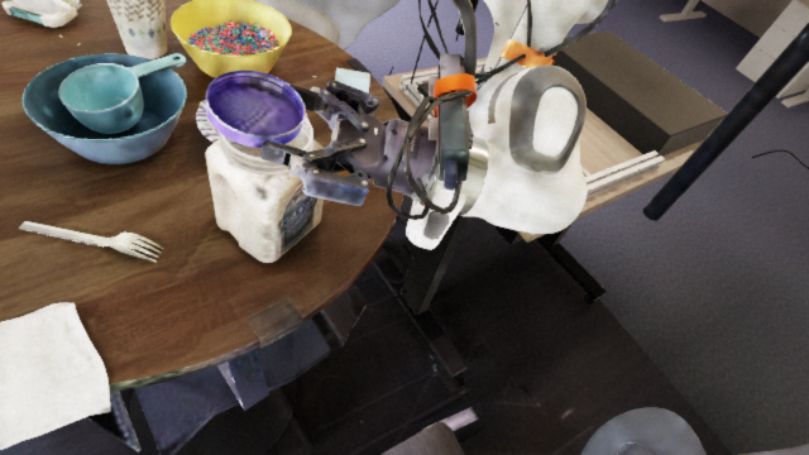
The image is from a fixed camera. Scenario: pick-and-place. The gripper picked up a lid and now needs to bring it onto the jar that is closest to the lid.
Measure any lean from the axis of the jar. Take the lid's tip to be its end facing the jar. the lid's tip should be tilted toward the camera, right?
yes

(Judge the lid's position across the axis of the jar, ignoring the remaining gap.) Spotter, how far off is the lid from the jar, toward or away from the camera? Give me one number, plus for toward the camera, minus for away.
-3.7 mm

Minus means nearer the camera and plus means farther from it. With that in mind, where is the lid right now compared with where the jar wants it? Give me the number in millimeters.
+3.7 mm

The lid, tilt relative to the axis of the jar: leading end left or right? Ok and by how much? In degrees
Left, 8°

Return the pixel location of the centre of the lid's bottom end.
x=255, y=114

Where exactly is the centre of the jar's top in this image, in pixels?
x=267, y=128

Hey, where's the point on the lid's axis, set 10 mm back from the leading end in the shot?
x=256, y=107

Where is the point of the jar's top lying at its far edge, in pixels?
x=266, y=101

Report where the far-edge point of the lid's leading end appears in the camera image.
x=255, y=84

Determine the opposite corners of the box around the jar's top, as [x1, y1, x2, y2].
[220, 102, 313, 159]

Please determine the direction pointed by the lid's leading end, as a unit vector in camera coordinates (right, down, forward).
[-0.35, 0.56, 0.75]

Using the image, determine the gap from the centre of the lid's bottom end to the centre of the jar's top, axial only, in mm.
14.4 mm

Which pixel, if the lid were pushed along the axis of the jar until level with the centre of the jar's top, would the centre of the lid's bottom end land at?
x=256, y=126

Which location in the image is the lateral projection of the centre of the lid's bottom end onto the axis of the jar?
x=267, y=117
